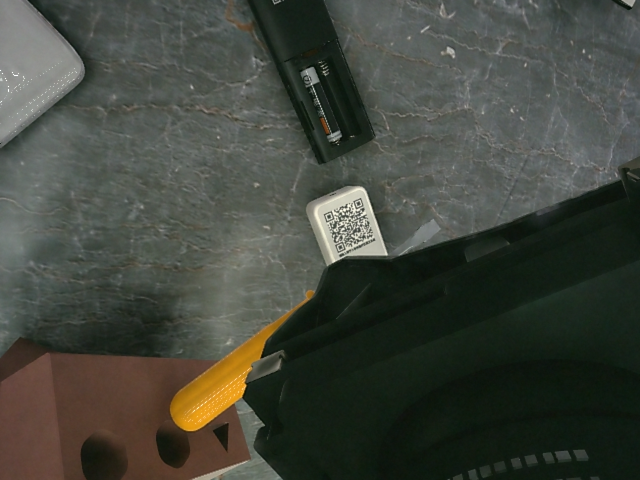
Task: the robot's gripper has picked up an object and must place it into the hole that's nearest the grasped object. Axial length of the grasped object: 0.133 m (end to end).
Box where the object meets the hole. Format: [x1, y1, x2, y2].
[90, 270, 300, 480]
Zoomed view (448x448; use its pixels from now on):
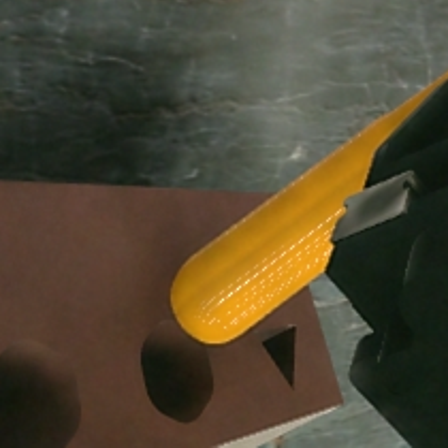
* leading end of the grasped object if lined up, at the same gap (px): (199, 359)
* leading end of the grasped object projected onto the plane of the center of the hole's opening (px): (163, 330)
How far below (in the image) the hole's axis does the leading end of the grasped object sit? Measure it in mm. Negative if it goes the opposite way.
-7.6
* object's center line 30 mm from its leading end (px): (318, 217)
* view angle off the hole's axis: 50°
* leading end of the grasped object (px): (183, 319)
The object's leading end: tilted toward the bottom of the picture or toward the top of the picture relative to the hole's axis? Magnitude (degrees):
down, 9°
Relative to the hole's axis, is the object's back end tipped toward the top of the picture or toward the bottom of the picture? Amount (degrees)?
up, 9°
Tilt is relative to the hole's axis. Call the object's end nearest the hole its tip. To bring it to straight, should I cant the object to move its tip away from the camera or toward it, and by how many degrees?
Tip away from the camera, 18°
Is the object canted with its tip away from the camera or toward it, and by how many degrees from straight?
Tip toward the camera, 18°
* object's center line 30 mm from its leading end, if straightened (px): (313, 249)
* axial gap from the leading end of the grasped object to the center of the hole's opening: 4.9 mm
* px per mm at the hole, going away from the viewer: 4.0
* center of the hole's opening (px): (178, 370)
